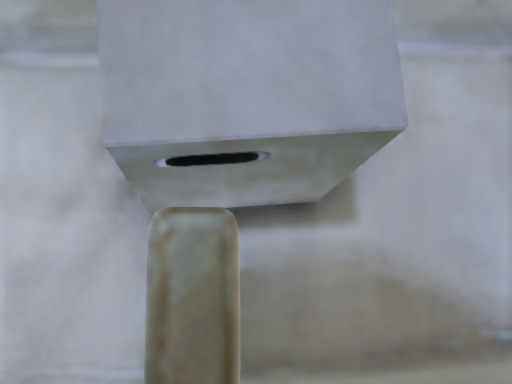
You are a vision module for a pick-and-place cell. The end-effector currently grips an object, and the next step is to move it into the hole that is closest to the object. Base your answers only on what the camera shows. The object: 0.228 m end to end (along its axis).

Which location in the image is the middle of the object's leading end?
[194, 207]
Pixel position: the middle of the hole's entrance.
[212, 159]
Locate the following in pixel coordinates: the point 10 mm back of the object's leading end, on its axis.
[193, 269]
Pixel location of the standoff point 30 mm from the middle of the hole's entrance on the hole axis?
[224, 326]
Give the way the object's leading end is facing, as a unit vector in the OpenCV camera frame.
[0.00, -0.98, 0.17]
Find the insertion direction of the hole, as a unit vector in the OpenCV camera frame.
[-0.08, -0.98, 0.16]
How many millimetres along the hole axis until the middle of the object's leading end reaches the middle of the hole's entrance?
10 mm
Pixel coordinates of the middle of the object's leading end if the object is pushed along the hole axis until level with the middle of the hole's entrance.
[190, 147]
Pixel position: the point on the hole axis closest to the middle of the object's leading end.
[216, 214]
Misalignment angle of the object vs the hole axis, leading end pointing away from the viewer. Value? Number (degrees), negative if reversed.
0
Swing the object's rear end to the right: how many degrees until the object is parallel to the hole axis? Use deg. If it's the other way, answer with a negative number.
5
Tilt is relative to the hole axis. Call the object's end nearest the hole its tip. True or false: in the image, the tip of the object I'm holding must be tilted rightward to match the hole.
False
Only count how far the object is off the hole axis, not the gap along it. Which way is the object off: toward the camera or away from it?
Toward the camera, 10 mm.
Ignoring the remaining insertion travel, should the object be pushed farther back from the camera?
Yes.
